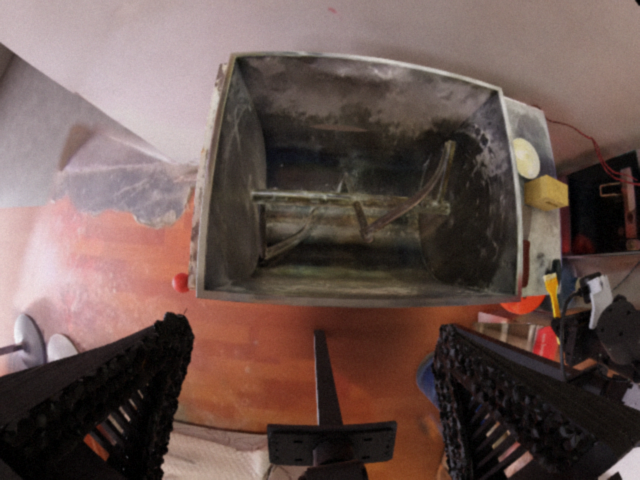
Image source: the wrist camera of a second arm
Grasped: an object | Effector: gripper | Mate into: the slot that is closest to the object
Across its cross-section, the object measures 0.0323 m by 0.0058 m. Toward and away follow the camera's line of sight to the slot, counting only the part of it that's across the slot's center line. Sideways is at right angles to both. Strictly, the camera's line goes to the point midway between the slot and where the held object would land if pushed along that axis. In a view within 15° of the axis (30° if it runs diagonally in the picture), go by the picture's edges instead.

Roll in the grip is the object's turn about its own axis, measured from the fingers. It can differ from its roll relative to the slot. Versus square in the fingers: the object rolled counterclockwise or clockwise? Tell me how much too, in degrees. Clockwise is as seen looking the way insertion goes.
Hard to tell from this view: somewhere between 22° clockwise and 7° counterclockwise. I'd look again from closer, or from another side.

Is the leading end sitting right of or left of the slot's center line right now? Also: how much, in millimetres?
0 mm

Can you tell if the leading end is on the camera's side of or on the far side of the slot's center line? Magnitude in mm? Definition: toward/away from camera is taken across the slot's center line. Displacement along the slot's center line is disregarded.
Hard to tell from this view: somewhere between 18 mm to the camera's side and 7 mm to the far side. I'd look again from closer, or from another side.

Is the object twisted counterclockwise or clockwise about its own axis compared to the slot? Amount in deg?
Hard to tell from this view: somewhere between 6° clockwise and 23° counterclockwise. I'd look again from closer, or from another side.

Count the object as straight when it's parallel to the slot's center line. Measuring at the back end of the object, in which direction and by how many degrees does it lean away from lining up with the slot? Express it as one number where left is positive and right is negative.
-21°

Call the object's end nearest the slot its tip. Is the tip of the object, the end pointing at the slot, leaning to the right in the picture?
No

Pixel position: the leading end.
(549, 274)

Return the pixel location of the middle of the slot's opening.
(552, 204)

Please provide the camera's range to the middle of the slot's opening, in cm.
58.0 cm

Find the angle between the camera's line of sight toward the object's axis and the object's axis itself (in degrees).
86

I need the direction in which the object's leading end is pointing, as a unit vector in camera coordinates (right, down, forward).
[-0.08, -0.94, 0.34]

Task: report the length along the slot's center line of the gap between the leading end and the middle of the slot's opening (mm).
129

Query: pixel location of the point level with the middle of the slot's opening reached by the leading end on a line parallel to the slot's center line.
(552, 203)
